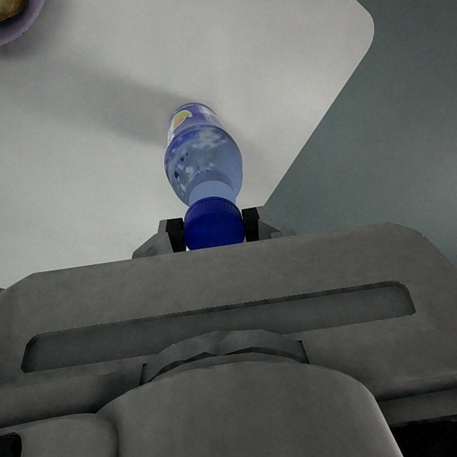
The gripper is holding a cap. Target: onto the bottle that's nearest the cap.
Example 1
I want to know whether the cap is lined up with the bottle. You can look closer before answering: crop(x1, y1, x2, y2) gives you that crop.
crop(140, 150, 260, 270)
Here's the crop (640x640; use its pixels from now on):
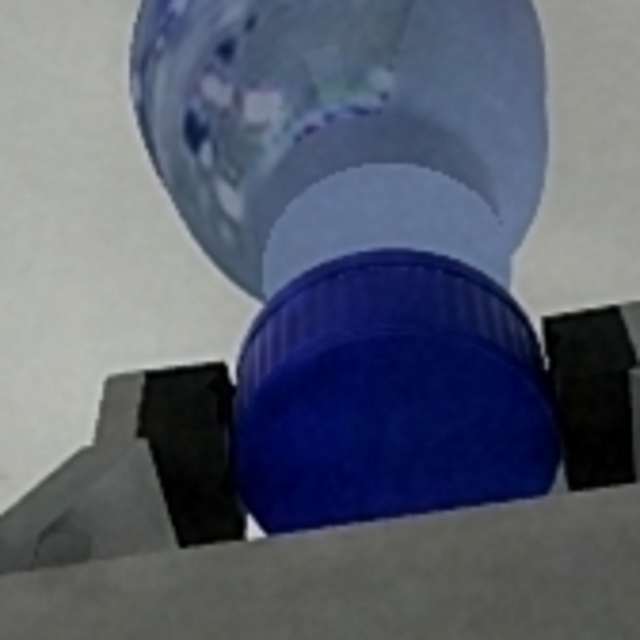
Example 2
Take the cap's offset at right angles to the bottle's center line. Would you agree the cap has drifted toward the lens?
No
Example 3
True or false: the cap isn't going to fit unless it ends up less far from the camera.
True
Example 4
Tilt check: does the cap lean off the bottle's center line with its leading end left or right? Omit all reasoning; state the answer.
right
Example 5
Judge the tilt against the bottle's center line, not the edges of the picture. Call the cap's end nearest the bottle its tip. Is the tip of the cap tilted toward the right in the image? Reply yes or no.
yes
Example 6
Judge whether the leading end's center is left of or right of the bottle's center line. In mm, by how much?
3 mm left
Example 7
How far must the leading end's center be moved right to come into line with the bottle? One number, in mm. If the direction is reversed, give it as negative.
3
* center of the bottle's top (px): [389, 275]
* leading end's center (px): [391, 383]
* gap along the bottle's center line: 17 mm
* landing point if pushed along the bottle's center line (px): [377, 317]
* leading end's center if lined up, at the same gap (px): [405, 340]
